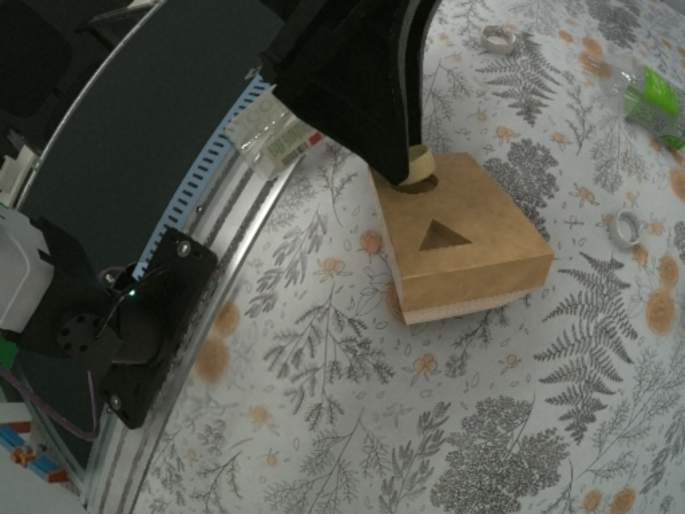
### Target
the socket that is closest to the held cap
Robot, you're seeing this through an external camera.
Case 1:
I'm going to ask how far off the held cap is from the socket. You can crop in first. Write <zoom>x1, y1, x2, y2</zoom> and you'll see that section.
<zoom>350, 80, 490, 220</zoom>
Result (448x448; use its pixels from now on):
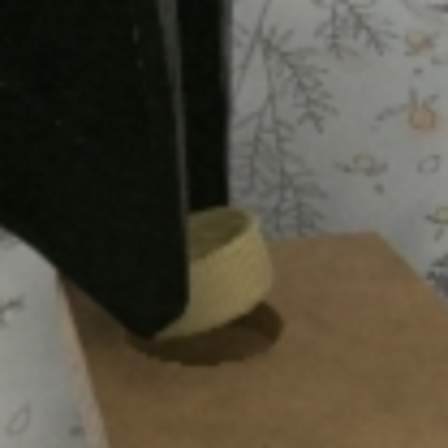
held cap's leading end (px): (202, 302)
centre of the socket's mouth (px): (201, 324)
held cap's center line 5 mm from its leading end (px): (194, 280)
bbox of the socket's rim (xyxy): [120, 288, 282, 365]
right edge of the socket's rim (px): (283, 323)
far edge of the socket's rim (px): (200, 288)
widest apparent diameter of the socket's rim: 163 px
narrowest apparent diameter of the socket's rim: 77 px
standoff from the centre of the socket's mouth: 5 mm
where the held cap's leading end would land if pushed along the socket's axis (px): (203, 323)
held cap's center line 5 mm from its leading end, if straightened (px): (201, 279)

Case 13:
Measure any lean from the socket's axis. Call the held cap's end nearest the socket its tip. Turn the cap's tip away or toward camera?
away

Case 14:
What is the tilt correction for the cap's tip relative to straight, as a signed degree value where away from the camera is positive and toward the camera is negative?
+4°

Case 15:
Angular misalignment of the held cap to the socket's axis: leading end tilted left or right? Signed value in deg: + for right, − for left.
17

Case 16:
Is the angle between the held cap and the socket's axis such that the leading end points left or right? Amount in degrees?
right, 17 degrees
